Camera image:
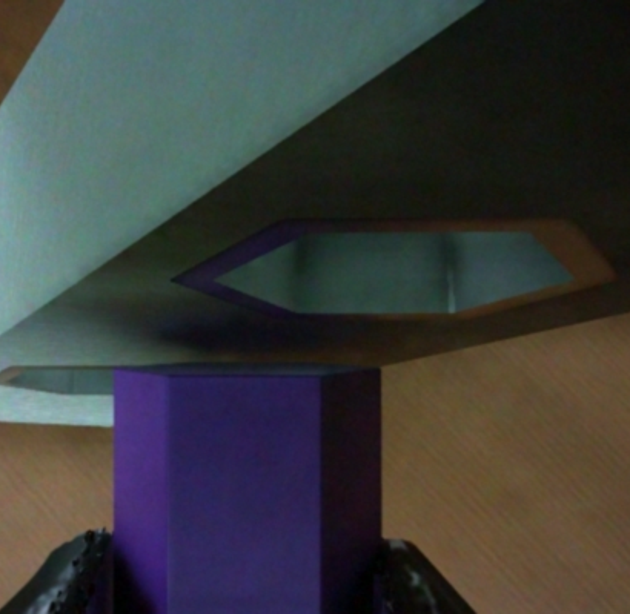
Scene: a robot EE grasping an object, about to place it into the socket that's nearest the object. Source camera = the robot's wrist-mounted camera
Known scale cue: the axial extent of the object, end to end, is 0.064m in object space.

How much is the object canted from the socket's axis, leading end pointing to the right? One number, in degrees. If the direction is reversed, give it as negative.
1

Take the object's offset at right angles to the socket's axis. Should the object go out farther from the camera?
No

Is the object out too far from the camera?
Yes

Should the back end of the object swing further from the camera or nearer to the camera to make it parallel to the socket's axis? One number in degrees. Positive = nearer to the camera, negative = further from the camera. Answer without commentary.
12

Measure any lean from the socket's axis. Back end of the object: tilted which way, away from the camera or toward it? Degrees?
Away from the camera, 12°
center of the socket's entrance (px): (393, 279)
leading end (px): (246, 367)
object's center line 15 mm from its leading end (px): (247, 508)
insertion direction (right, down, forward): [0.00, -0.98, 0.22]
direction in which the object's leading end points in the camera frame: [0.00, -1.00, 0.01]
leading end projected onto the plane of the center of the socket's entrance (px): (247, 330)
